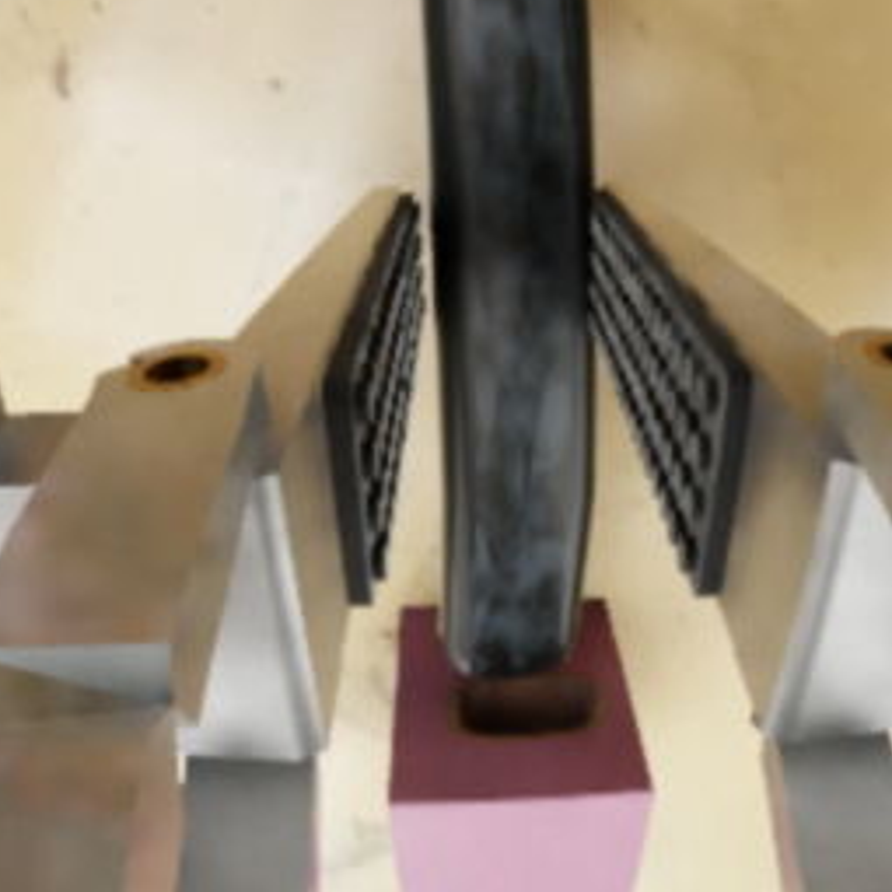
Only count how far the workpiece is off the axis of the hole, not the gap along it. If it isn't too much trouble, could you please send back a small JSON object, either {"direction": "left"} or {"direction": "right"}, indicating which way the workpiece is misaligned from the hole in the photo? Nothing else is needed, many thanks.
{"direction": "left"}
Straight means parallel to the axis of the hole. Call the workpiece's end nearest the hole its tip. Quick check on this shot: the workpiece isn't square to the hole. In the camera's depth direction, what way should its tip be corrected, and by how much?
Toward the camera, 2°
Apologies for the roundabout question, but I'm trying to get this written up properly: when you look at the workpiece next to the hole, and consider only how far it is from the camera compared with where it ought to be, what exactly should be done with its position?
Move it closer to the camera
